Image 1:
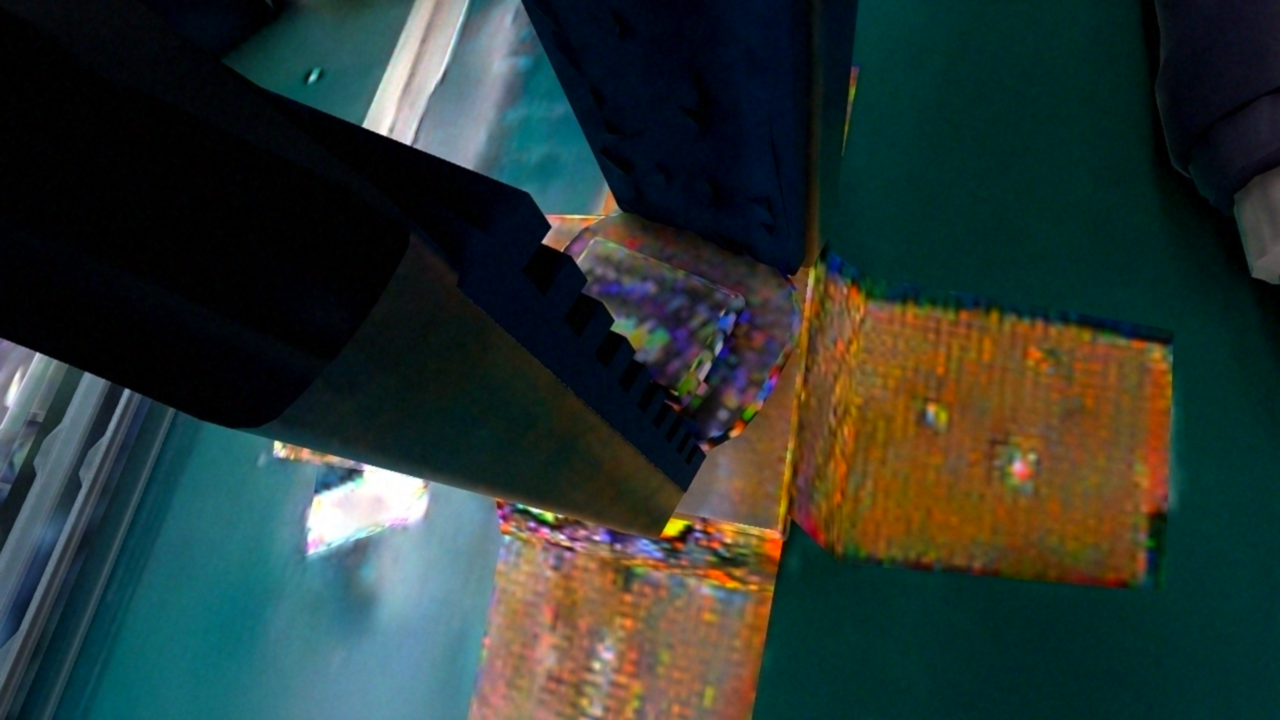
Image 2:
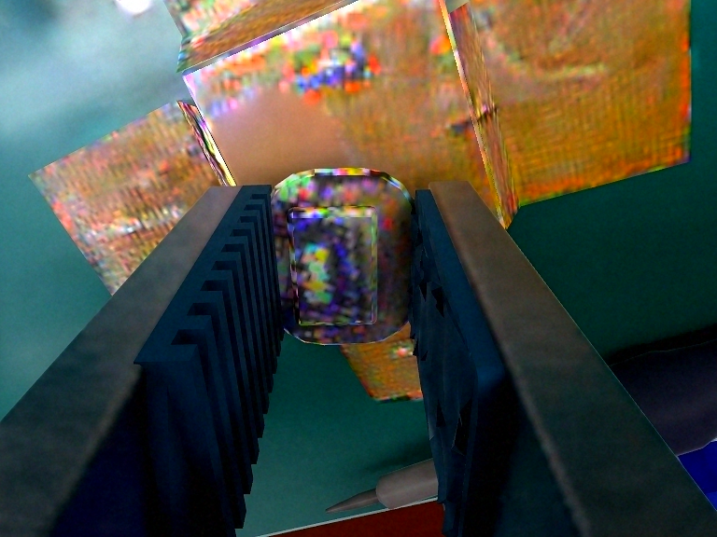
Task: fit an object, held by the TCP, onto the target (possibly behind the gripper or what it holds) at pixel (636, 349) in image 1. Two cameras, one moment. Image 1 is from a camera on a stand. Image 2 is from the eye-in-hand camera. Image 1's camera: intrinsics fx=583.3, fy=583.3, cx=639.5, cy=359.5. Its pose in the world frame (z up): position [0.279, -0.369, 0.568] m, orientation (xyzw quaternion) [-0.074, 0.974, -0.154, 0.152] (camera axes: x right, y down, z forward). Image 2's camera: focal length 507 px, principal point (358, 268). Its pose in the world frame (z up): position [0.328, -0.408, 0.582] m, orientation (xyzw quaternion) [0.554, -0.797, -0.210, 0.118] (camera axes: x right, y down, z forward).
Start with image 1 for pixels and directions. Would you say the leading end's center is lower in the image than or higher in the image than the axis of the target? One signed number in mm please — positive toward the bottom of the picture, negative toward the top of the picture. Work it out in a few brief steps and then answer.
Leading end at (652, 322), target at (636, 349)
Gap along the axis ≈ 21.9 mm
Pushed straight on, it lands at (692, 382)
Its miss has a component of 38.0 px toward the bottom of the picture
Scale that way ≈ 6.63 px/mm
Offset = 38.0 / 6.63 = 5.7 mm
Answer: 5.7
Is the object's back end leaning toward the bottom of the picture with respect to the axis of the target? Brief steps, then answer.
Leading end at (652, 322)
10 mm back along its center line: (624, 274)
If it were straight, that would be at (624, 280)
The difference has a component of 6.0 px toward the top of the picture
At about 9.96 px/mm, that's 6.0 / 9.96 = 0.6 mm
Its back end leans asin(0.6 / 10) = 3° that way, so its leading end points toward the bottom of the picture
Answer: no
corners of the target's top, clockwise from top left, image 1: (528, 210), (825, 215), (787, 544), (452, 479)
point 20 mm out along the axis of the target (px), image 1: (587, 290)
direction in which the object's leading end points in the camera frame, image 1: [0.27, 0.38, 0.89]
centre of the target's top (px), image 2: (352, 157)
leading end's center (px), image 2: (341, 261)
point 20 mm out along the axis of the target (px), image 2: (344, 195)
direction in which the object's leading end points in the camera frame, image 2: [-0.01, -0.44, 0.90]
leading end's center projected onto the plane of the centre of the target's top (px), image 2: (350, 209)
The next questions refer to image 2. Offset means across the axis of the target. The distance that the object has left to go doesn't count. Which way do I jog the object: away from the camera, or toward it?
toward
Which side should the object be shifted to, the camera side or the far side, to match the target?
The camera side, 9.9 mm.
